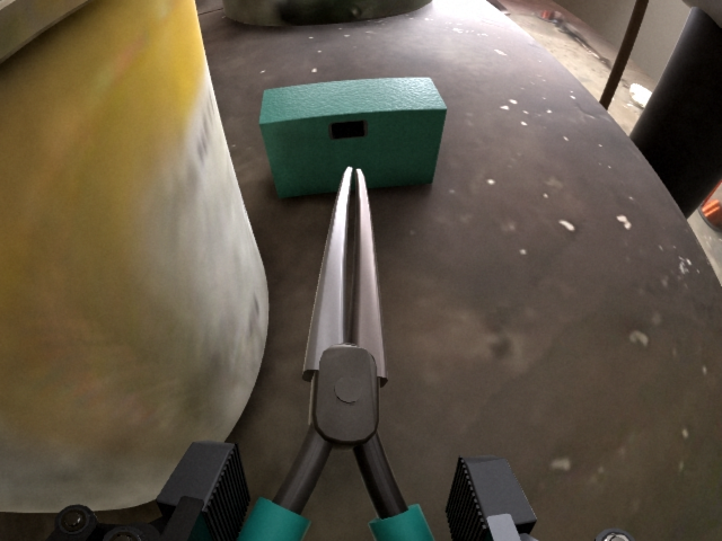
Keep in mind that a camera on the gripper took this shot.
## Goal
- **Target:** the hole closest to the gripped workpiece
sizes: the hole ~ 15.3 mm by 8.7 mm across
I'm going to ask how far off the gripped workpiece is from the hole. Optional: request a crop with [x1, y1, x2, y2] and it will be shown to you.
[260, 90, 460, 290]
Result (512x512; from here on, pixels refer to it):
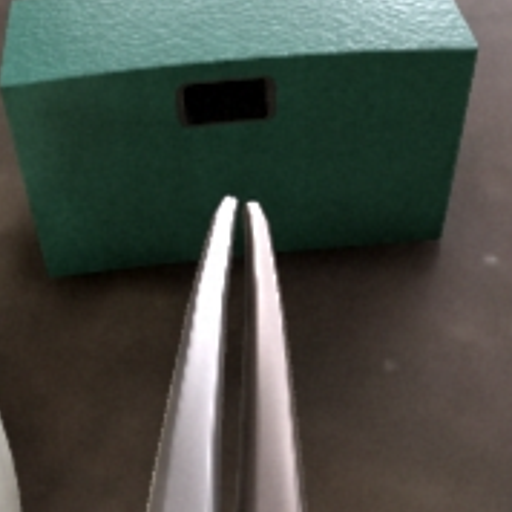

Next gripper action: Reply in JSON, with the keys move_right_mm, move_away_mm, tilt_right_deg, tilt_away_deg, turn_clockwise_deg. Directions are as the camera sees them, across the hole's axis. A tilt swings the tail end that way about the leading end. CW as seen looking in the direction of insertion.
{"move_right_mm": 0.5, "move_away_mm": 2.8, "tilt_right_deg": 6, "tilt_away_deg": 10, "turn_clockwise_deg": -14}
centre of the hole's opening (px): x=226, y=102
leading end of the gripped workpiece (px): x=240, y=205
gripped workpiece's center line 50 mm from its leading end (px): x=230, y=467
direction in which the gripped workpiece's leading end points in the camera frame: [0.01, -0.77, 0.64]
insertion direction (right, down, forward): [-0.12, -0.85, 0.51]
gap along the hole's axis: 30 mm
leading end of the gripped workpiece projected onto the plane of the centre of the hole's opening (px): x=221, y=89
